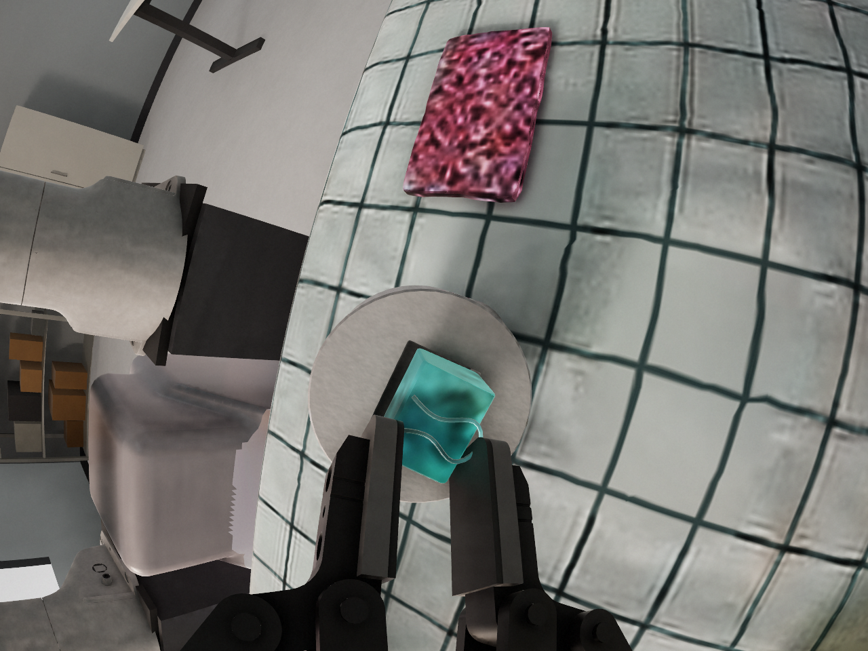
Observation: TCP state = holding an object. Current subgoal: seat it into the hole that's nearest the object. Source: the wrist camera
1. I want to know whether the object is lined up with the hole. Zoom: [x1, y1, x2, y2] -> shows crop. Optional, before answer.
[320, 310, 590, 580]
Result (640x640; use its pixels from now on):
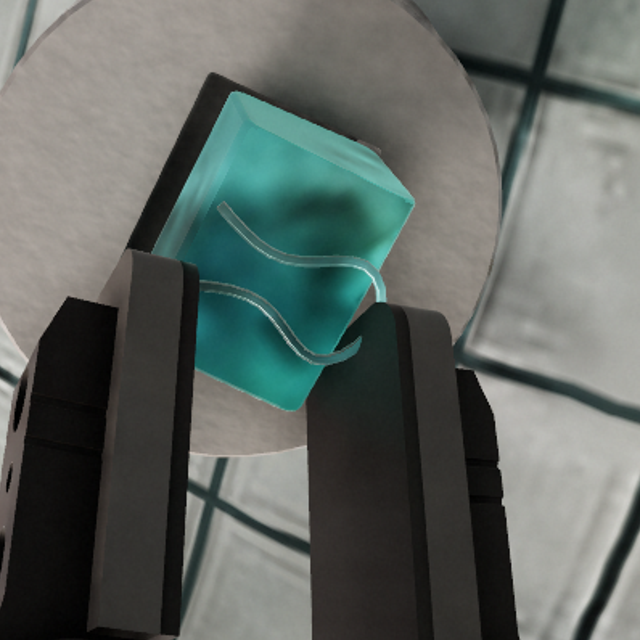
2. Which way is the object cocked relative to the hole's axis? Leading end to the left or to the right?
left
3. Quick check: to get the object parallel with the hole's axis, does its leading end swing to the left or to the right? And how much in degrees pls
2.9° right
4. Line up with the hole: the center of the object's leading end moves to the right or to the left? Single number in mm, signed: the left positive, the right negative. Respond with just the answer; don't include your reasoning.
1.4
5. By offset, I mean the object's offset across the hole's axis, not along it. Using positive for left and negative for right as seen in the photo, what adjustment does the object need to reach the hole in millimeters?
+1.4 mm
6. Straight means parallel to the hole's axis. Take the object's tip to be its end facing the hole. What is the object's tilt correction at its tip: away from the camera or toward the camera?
The tip needs 6.1° away from the camera.
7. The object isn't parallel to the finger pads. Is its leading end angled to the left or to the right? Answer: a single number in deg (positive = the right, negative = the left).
2.8
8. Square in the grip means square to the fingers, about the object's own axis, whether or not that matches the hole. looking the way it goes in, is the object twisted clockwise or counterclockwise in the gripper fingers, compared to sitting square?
clockwise
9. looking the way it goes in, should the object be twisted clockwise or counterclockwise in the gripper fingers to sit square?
counterclockwise
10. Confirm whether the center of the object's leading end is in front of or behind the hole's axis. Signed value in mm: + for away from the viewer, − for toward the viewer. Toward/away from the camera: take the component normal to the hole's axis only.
-1.1
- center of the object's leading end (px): (252, 218)
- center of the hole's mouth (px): (241, 224)
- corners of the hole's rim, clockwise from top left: (209, 70), (383, 150), (271, 364), (102, 295)
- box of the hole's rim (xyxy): [102, 70, 383, 364]
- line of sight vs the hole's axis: 18.4°
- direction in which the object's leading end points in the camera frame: [-0.17, -0.21, 0.96]
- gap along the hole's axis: 1.8 mm
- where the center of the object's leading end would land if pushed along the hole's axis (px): (250, 213)
